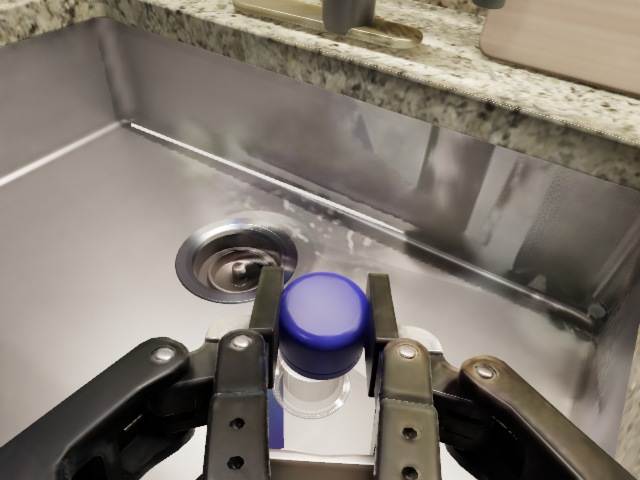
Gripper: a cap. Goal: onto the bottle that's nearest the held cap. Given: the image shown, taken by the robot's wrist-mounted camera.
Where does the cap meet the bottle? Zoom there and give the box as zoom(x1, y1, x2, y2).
zoom(250, 250, 420, 420)
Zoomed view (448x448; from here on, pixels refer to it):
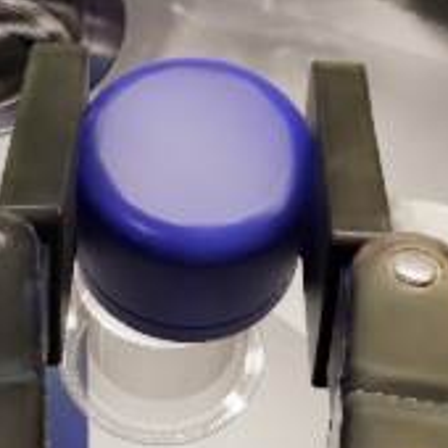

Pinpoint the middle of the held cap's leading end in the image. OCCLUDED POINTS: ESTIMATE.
(186, 239)

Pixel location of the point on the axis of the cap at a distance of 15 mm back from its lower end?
(192, 175)

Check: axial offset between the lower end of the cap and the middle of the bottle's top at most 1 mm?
No

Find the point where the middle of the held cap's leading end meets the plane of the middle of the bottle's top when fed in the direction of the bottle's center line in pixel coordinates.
(184, 267)

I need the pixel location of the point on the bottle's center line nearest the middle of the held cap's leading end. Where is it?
(168, 236)

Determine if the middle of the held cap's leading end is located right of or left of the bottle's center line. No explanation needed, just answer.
Right

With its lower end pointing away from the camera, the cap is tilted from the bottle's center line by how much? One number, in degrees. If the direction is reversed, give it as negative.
4

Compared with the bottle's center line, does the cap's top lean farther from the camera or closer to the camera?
Closer

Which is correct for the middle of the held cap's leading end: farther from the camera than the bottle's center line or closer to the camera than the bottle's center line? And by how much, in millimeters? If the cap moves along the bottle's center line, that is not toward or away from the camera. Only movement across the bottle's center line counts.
0.2 mm closer

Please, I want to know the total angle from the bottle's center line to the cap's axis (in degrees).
4
